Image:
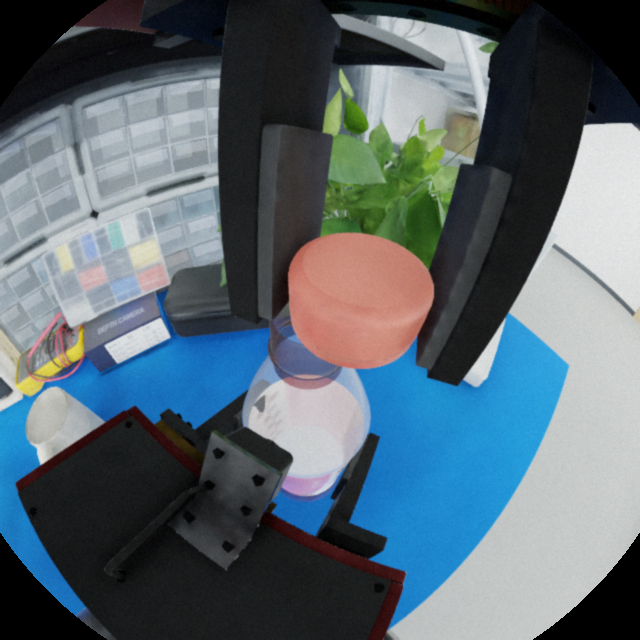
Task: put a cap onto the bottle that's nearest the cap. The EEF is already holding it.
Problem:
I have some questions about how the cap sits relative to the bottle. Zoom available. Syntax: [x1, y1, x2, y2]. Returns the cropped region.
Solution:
[250, 220, 520, 490]
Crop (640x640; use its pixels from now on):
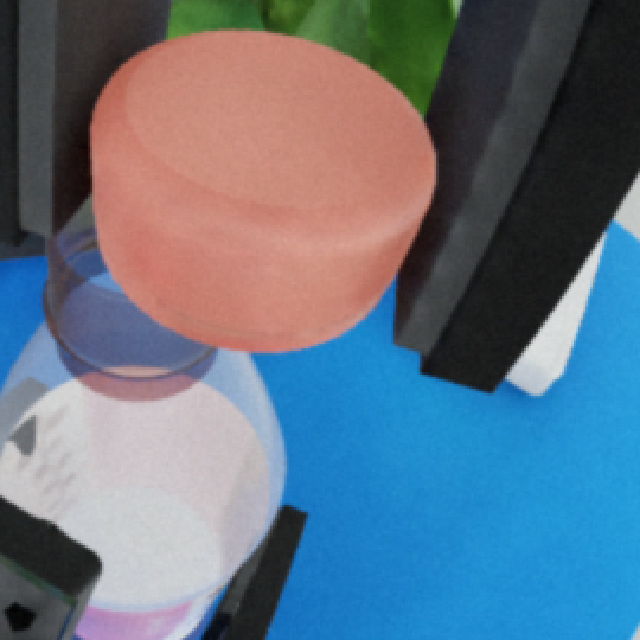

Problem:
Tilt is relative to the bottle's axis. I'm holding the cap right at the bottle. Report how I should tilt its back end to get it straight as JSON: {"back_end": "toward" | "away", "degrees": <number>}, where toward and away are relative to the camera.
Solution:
{"back_end": "away", "degrees": 2}

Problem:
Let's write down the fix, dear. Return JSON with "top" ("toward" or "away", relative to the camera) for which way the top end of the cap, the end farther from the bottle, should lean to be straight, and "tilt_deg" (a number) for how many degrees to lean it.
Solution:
{"top": "away", "tilt_deg": 2}

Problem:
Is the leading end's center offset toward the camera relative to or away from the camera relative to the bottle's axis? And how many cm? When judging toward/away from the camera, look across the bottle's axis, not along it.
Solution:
Toward, 1.36 cm

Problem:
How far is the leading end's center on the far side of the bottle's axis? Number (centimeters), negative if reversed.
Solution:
-1.36

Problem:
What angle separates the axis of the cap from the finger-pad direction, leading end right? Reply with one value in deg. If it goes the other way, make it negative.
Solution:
0
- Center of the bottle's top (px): (141, 228)
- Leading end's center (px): (247, 229)
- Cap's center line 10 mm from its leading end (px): (263, 150)
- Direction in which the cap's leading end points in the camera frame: [-0.06, 0.68, 0.73]

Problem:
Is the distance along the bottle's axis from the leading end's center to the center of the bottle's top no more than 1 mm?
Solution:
No
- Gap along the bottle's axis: 1.52 cm
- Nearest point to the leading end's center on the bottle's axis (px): (145, 135)
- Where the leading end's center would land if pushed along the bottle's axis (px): (227, 321)
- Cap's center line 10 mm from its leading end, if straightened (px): (263, 148)
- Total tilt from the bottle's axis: 2°
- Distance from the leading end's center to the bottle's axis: 1.80 cm
